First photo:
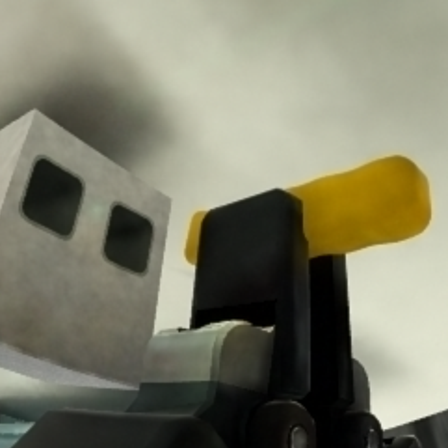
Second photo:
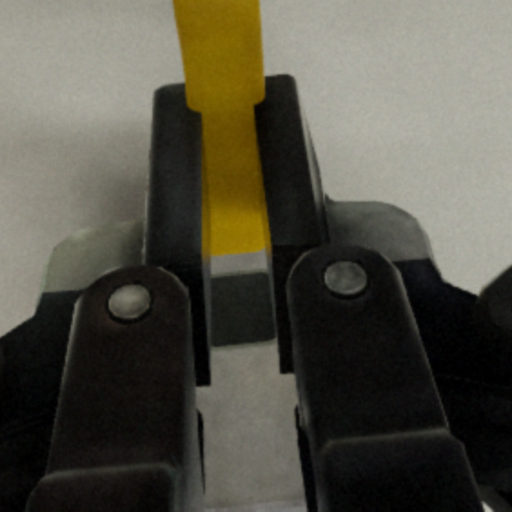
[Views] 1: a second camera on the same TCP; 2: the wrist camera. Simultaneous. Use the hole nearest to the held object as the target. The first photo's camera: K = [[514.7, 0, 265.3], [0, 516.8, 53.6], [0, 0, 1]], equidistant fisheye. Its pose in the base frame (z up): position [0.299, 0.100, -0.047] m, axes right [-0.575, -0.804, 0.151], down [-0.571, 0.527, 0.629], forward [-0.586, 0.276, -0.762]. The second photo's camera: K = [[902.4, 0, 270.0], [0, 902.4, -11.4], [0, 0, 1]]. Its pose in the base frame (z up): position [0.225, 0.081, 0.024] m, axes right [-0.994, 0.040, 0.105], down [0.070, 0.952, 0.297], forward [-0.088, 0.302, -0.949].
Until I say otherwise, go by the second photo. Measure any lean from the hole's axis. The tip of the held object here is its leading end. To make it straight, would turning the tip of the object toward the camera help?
Yes
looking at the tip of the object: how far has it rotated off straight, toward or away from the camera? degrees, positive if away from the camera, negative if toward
+3°
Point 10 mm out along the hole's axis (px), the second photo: (236, 269)
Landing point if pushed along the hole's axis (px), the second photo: (242, 335)
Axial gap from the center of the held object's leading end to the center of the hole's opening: 25 mm
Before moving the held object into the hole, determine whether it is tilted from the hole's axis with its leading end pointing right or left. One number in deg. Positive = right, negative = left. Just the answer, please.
1
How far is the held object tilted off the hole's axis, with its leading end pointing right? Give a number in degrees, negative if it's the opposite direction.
1
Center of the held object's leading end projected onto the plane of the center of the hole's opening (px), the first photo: (126, 261)
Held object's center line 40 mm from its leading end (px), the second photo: (217, 34)
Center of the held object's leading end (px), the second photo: (235, 232)
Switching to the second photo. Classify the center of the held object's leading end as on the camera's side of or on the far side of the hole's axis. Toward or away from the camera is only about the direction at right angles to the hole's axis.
Camera's side
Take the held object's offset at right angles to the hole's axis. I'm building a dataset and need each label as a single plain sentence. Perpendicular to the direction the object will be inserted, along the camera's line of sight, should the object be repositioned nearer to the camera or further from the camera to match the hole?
It should be repositioned further from the camera.
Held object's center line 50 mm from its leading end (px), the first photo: (411, 194)
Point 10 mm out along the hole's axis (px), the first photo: (156, 232)
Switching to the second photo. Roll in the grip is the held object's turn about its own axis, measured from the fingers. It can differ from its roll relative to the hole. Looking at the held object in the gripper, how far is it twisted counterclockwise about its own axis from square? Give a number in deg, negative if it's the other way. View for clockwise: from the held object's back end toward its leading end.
-2
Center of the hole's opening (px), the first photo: (129, 239)
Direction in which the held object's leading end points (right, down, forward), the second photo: [0.04, 0.84, 0.54]
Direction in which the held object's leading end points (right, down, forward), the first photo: [-0.80, 0.36, 0.48]
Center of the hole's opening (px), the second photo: (239, 308)
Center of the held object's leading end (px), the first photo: (198, 244)
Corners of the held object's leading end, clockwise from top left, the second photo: (205, 208), (264, 204), (268, 258), (204, 263)
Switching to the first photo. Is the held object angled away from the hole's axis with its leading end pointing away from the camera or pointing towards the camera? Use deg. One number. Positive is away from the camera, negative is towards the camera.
3
